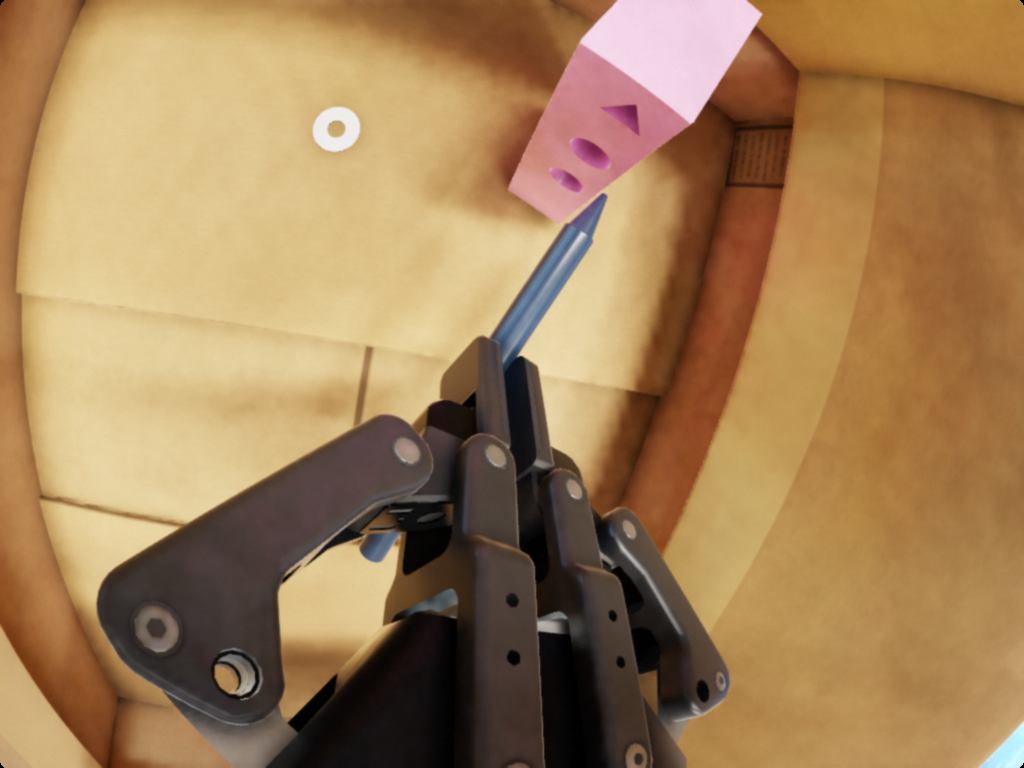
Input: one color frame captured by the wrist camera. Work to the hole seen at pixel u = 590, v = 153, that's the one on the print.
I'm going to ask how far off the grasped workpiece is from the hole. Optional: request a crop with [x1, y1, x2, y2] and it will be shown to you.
[490, 90, 680, 280]
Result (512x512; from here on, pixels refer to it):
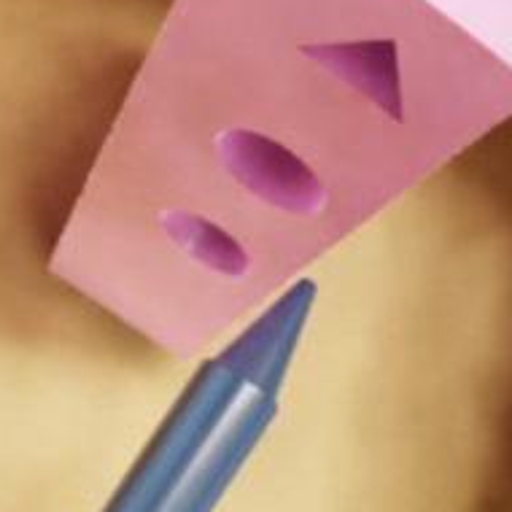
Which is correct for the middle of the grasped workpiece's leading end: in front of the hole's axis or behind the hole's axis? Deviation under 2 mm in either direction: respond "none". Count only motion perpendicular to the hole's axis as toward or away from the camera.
Behind
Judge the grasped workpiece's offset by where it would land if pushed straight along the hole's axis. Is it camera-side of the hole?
No.
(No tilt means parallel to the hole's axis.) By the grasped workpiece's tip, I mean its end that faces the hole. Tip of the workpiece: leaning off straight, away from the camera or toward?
Toward
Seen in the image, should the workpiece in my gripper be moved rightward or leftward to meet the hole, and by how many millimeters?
Leftward, 10.0 mm
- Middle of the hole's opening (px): [269, 172]
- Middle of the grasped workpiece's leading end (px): [310, 281]
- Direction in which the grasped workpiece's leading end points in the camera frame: [0.55, -0.82, -0.17]
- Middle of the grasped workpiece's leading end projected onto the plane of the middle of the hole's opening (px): [321, 265]
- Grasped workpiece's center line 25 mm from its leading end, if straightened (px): [189, 462]
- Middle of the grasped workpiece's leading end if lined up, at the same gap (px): [257, 189]
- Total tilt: 6°
